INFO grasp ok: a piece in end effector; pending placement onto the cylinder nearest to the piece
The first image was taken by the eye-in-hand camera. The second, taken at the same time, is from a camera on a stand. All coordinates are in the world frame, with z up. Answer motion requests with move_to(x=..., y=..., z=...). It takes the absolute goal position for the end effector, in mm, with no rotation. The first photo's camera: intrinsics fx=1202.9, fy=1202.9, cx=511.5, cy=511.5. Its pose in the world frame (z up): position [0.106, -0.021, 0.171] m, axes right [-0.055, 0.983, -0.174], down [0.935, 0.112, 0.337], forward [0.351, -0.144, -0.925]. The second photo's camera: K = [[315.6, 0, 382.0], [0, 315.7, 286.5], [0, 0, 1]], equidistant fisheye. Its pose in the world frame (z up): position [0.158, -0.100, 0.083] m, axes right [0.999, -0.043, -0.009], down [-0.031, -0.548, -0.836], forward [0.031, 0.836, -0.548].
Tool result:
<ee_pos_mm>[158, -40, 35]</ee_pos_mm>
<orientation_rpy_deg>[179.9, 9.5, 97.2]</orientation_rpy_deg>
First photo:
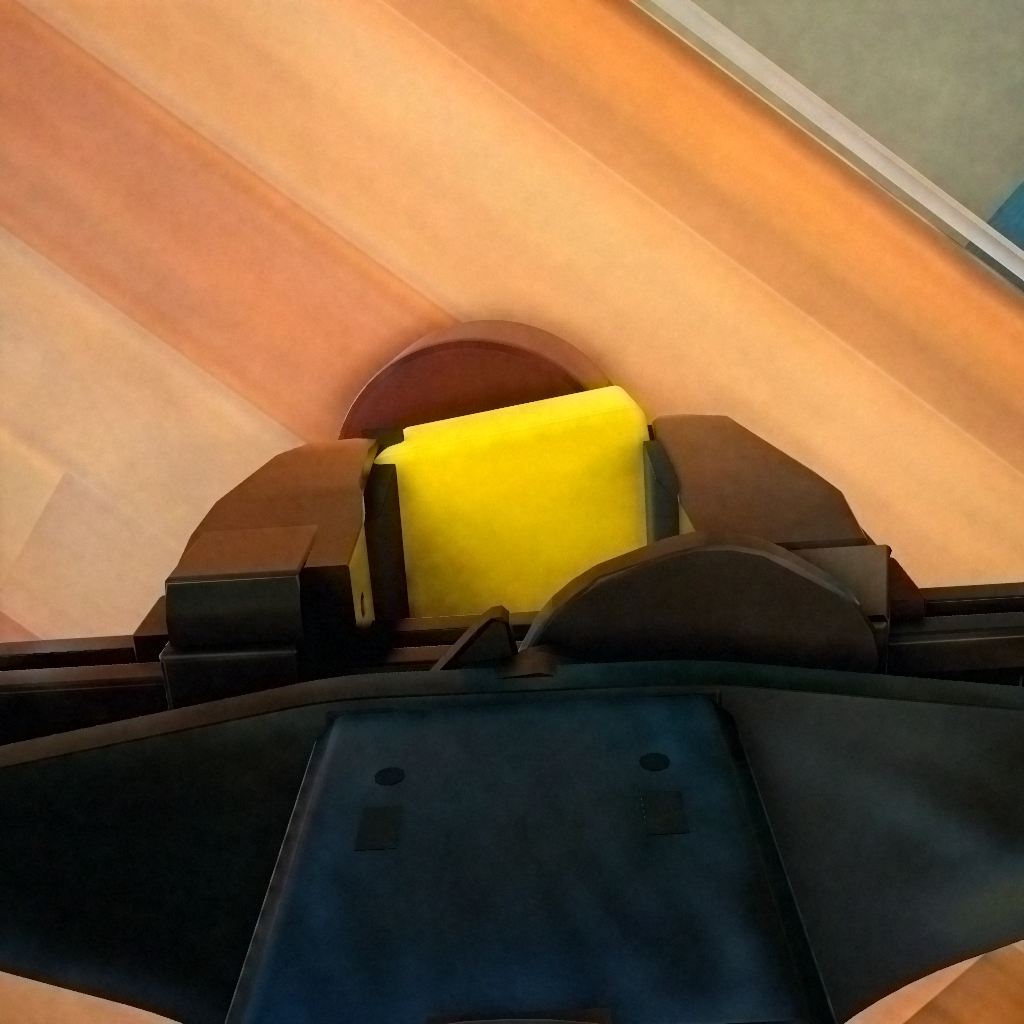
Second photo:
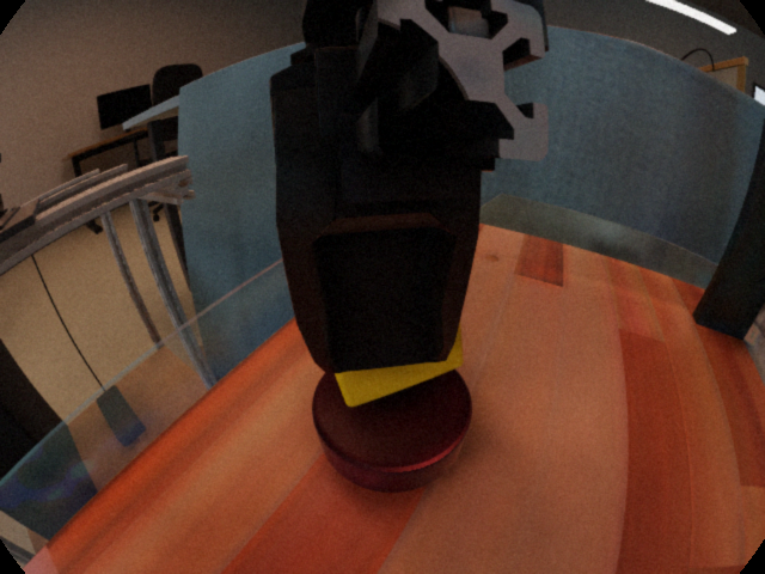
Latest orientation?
[179.9, 9.5, 97.2]
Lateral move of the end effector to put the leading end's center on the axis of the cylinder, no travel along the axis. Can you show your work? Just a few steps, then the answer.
Now at [158, -40, 35]
Move by [0, -9, 0]
x: 158 + 0 = 158
y: -40 - 9 = -49
z: 35 + 0 = 35
Answer: move_to(x=158, y=-49, z=35)
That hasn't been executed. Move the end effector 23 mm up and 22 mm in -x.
move_to(x=136, y=-40, z=58)
